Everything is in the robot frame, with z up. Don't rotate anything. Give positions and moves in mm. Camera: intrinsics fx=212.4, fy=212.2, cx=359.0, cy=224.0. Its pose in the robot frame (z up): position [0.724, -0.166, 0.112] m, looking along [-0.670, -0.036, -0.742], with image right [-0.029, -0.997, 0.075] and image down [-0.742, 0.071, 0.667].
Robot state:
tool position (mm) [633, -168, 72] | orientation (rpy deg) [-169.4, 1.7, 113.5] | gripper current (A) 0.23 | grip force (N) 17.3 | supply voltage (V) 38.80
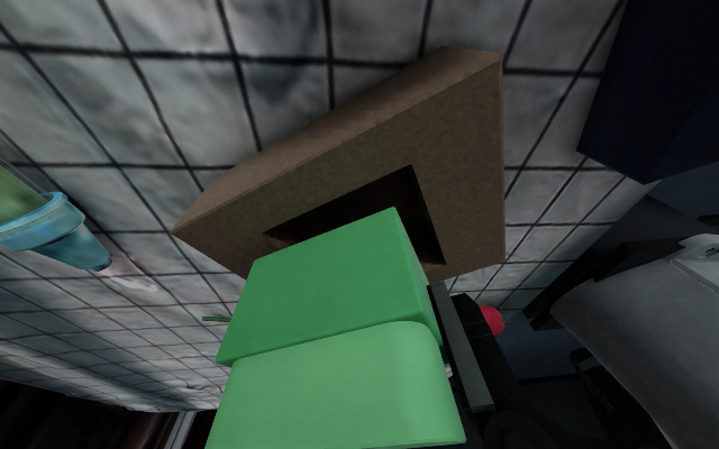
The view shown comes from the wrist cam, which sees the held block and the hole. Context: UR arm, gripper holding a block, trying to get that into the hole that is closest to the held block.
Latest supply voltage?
38.80 V

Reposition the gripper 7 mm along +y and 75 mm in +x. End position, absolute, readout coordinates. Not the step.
[708, -161, 72]
